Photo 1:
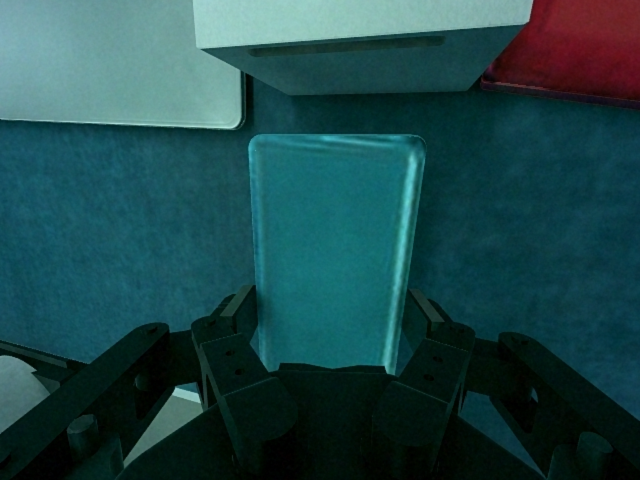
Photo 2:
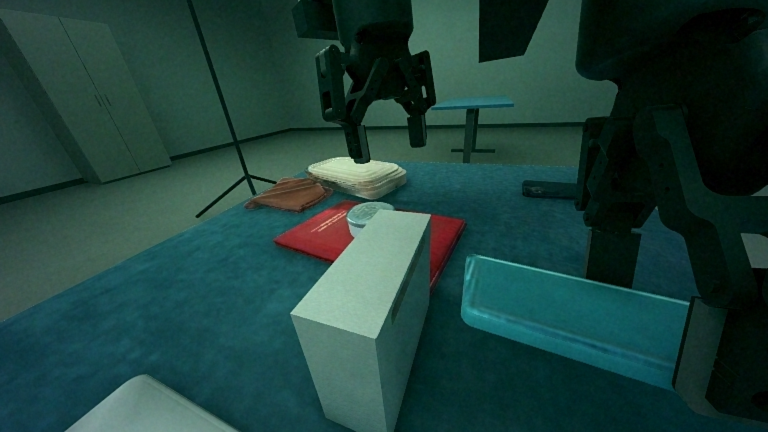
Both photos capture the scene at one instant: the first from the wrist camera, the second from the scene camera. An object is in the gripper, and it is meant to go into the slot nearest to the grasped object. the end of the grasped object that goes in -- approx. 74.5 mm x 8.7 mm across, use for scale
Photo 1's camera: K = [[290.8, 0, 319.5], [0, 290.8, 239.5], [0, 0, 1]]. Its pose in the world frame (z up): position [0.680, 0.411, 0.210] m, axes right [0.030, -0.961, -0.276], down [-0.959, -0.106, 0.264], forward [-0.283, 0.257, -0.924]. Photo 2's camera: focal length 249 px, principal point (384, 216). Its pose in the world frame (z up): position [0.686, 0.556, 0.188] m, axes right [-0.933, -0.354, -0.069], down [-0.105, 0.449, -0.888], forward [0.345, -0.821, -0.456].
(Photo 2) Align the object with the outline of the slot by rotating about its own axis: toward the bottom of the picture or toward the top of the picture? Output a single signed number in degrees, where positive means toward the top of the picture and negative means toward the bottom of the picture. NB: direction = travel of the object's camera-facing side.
-15
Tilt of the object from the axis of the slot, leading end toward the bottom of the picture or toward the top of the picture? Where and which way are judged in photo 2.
Up
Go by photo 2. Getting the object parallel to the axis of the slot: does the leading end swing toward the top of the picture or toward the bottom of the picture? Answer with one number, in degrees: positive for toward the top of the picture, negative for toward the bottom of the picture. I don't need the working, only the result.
-3
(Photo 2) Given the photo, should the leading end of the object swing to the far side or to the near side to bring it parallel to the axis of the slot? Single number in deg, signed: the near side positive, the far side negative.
-4
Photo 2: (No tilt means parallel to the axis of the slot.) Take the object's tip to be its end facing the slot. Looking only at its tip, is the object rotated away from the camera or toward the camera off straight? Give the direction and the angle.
Toward the camera, 4°
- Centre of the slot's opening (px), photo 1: (338, 47)
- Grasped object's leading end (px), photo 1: (334, 133)
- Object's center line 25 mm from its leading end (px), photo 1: (334, 193)
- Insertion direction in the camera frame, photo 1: [0.03, -0.96, -0.28]
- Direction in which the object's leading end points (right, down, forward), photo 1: [-0.01, -0.94, -0.35]
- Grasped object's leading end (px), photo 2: (463, 280)
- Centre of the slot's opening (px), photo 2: (411, 270)
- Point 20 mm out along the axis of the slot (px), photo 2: (444, 277)
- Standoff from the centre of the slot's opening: 30.3 mm
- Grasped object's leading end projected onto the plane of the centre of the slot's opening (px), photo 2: (411, 271)
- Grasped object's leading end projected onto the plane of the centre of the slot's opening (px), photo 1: (338, 47)
